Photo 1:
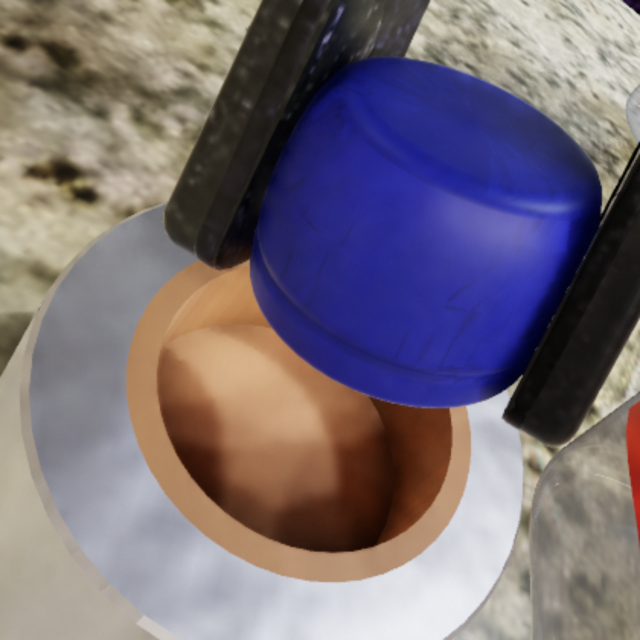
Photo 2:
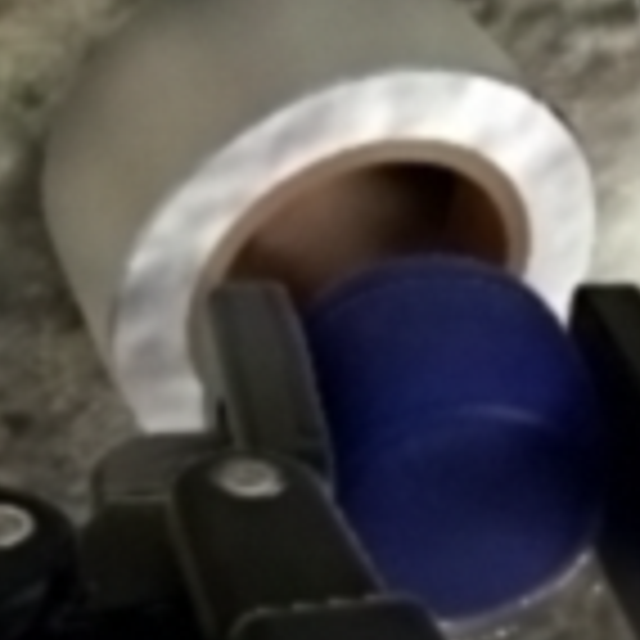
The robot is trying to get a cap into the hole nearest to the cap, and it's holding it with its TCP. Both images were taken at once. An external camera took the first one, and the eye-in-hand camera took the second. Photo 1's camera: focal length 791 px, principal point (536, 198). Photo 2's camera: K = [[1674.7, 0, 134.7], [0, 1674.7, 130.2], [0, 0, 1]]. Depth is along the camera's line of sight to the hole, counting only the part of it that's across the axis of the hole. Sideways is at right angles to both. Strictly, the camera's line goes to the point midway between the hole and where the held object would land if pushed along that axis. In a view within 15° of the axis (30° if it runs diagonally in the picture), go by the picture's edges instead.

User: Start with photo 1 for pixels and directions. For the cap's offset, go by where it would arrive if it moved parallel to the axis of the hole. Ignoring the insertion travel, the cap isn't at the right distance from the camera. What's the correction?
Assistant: Bring it closer to the camera.
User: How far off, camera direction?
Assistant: 1.9 mm too far from the camera.
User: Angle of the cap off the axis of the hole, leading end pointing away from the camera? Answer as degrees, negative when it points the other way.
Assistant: -4
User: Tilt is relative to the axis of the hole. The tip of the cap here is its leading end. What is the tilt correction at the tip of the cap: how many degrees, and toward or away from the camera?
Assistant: 4° away from the camera
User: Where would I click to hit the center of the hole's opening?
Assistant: (320, 392)
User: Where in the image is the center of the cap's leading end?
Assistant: (394, 305)
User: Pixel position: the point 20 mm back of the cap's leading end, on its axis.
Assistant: (468, 145)
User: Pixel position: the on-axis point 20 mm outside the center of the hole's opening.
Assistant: (418, 290)
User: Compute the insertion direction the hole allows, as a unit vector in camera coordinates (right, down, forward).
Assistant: [-0.61, 0.62, 0.49]
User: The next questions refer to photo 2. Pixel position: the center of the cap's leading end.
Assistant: (415, 370)
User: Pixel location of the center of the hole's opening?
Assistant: (362, 293)
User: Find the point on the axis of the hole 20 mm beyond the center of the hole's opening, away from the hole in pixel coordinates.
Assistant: (442, 417)
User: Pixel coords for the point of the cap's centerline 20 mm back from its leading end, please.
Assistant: (455, 507)
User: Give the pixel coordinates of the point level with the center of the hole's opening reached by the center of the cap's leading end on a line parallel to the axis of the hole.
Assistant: (357, 281)
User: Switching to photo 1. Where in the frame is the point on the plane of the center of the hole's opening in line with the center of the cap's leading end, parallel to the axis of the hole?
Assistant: (325, 378)
